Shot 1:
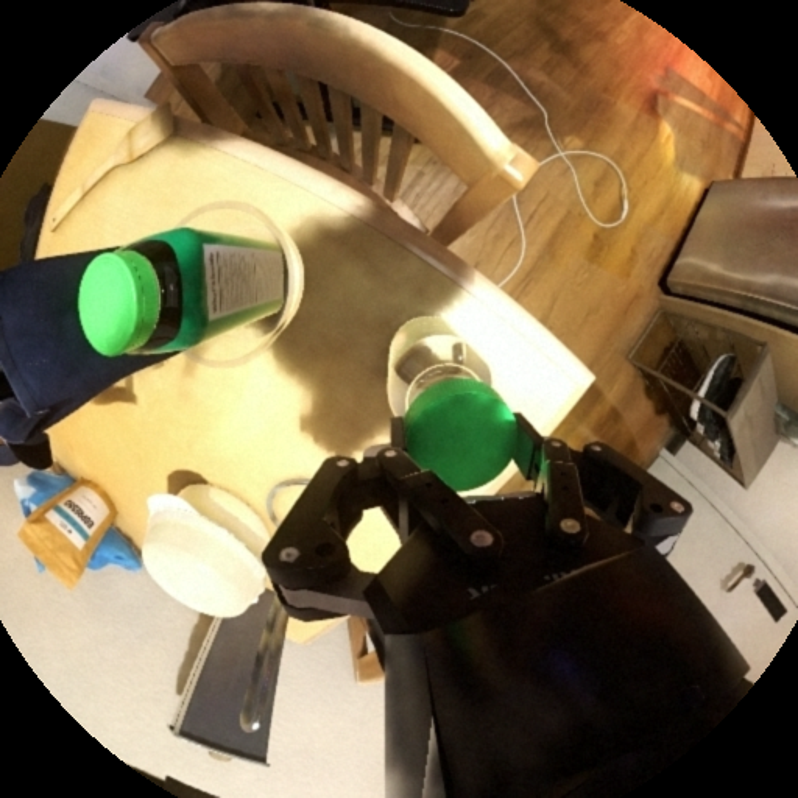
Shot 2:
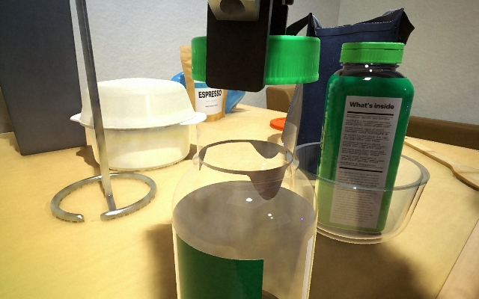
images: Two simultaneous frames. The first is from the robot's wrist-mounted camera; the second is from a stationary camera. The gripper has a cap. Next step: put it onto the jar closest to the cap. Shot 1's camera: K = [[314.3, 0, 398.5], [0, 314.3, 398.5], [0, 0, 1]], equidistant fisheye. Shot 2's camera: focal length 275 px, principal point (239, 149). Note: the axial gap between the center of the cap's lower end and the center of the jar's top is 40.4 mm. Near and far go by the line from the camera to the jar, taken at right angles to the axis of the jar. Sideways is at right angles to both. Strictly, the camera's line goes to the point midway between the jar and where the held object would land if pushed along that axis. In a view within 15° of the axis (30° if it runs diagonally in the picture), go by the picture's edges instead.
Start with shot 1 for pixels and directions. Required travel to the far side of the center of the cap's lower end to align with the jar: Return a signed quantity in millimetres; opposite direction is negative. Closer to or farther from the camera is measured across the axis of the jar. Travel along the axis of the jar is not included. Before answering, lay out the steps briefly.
Shot 1: leading end at (457, 430), jar at (447, 405)
Shot 2: leading end at (254, 77), jar at (245, 156)
Let g be the gap along the axis, d the offset away from shot 1's camera, and s the offset to the right in shot 1
s ≈ 0.3 mm
In shot 1 it looks 14.7 mm out along the axis: 0.44 g + 0.9 d = 14.7
In shot 2 it looks 38.0 mm out along the axis: 0.94 g - 0.06 d - 0.34 s = 38.0
Solving: g = 40.3 mm, d = -3.4 mm
=> 3.4

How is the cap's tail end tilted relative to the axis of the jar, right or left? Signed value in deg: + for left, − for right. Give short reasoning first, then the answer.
Leading end at (457, 430)
10 mm back along its center line: (460, 440)
If it were straight, that would be at (460, 439)
The difference has a component of 0.3 px right
At about 1.96 px/mm, that's 0.3 / 1.96 = 0.2 mm
Its tail end leans asin(0.2 / 10) = 1° that way, so its leading end points left
=> -1
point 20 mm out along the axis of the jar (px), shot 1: (452, 418)
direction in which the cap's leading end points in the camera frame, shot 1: [-0.03, -0.39, 0.92]
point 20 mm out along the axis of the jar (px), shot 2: (246, 119)
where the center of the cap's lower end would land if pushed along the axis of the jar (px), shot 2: (251, 156)
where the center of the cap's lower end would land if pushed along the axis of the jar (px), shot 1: (446, 400)

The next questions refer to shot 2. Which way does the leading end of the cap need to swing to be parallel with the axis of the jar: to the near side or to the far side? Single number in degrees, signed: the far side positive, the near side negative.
-1
